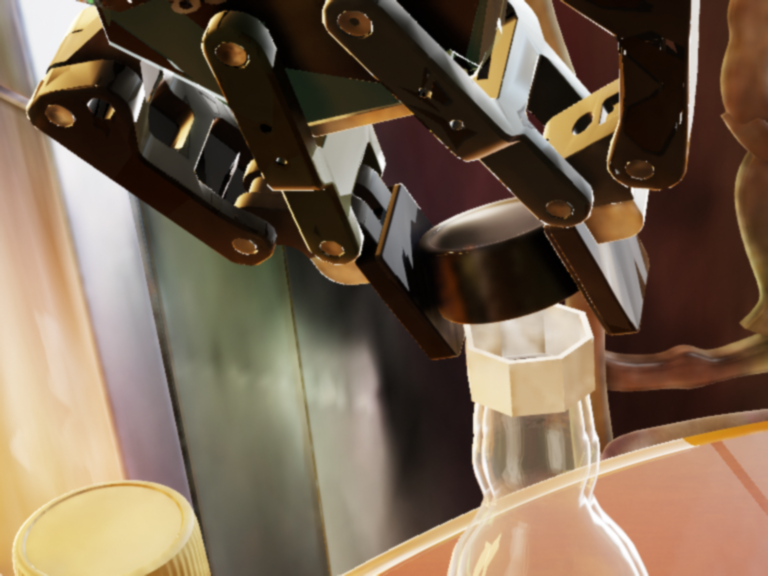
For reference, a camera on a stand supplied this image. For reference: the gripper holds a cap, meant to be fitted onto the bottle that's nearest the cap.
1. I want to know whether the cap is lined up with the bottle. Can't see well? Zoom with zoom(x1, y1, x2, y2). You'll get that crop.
zoom(400, 180, 640, 420)
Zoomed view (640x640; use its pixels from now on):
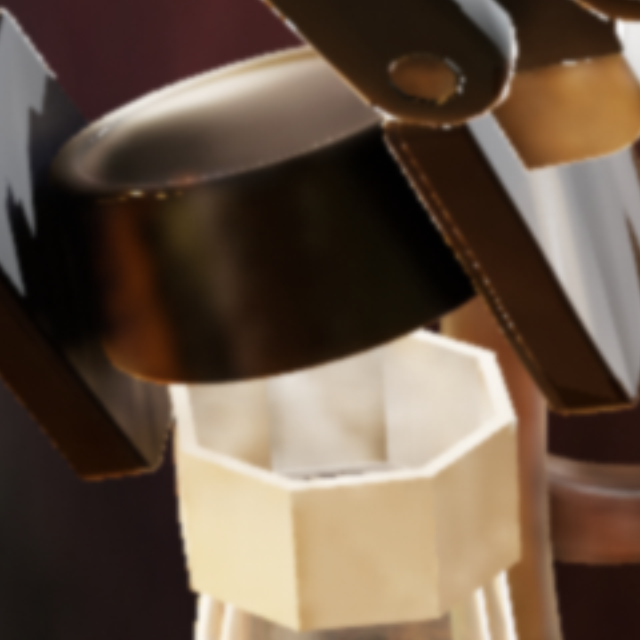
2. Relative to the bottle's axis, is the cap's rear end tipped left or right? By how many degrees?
left, 12°
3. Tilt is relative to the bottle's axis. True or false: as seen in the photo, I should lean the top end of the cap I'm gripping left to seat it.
False
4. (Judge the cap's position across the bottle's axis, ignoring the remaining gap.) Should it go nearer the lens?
No
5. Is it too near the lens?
Yes
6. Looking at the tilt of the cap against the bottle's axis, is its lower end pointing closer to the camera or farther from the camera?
closer
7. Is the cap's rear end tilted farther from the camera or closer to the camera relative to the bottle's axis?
farther
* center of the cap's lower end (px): (308, 302)
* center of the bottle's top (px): (339, 400)
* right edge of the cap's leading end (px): (516, 246)
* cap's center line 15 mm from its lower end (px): (258, 134)
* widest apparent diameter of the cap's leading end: 421 px
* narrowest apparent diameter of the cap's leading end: 135 px
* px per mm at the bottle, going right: 11.9
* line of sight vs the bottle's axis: 61°
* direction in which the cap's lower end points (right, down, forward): [0.30, 0.91, 0.29]
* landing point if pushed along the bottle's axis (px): (315, 414)
